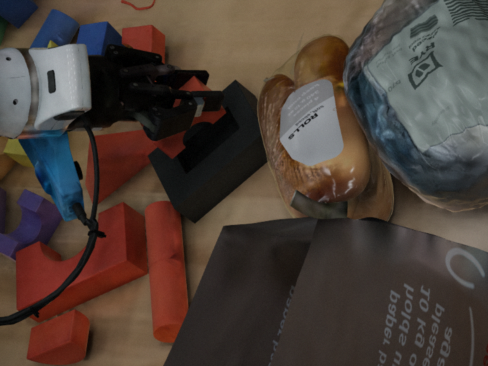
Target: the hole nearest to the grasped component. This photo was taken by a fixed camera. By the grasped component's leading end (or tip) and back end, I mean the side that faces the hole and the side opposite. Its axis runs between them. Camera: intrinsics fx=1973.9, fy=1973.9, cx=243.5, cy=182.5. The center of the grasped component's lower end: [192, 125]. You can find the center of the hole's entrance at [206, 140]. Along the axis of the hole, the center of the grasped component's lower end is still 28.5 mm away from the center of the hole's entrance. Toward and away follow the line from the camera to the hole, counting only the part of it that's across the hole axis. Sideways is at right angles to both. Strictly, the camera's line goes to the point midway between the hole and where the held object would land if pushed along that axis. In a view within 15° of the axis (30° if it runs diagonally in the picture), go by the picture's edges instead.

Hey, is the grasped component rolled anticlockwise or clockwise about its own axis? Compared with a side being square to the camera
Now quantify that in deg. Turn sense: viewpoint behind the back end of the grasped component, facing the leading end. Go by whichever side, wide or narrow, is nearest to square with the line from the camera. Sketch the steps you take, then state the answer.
Across its leading end, its midline runs from [165, 148] to [219, 101]
Square to the camera, that would run from [169, 152] to [216, 97]
So it's rolled about 12° clockwise
Final answer: Clockwise, 12 degrees

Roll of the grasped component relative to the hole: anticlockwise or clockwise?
Anticlockwise

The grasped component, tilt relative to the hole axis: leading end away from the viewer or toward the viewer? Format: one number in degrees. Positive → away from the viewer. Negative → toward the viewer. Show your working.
Leading end at [192, 125]
10 mm back along its center line: [187, 120]
If it were straight, that would be at [186, 120]
The difference has a component of 0.4 px toward the viewer
At about 0.65 px/mm, that's 0.4 / 0.65 = 0.6 mm
Its back end leans asin(0.6 / 10) = 3° that way, so its leading end points away from the viewer
Final answer: 3

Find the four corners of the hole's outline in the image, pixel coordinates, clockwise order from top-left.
[174, 151], [227, 105], [240, 128], [186, 174]

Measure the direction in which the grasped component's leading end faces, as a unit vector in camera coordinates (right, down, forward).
[0.51, 0.43, 0.75]

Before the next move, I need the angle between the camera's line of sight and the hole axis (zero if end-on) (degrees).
47 degrees

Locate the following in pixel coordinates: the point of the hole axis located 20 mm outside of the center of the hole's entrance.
[195, 131]

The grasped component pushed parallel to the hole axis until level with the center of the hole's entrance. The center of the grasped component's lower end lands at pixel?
[208, 137]
